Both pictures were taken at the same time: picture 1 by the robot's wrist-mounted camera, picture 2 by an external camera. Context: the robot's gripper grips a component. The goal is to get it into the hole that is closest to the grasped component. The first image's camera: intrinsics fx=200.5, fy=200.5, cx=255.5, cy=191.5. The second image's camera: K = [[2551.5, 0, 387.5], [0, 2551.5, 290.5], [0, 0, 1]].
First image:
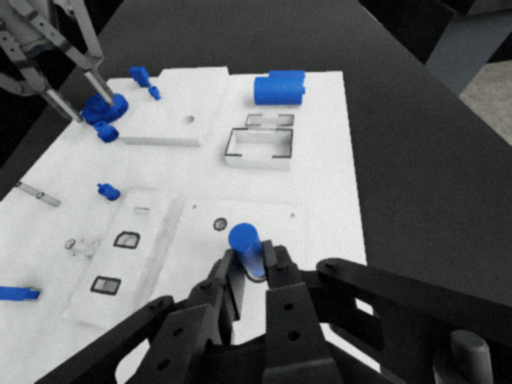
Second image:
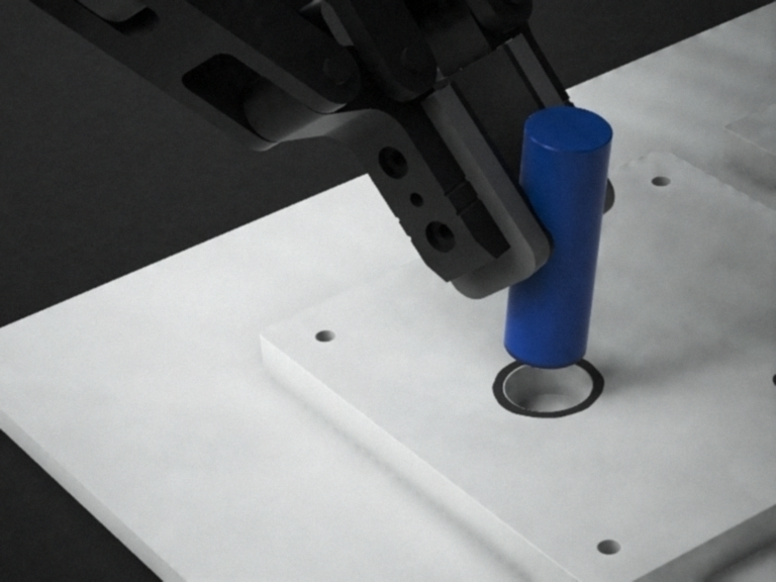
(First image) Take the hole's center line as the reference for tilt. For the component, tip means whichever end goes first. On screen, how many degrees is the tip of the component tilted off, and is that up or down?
6°, down

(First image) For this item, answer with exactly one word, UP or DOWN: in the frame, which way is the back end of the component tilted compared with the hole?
UP

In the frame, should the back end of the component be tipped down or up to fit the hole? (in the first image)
down

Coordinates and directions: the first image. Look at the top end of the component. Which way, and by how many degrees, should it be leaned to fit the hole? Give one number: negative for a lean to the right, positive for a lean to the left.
-3°

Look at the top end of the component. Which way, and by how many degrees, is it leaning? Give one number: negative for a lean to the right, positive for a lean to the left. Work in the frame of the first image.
+3°

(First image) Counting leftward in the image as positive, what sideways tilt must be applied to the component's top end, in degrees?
-3°
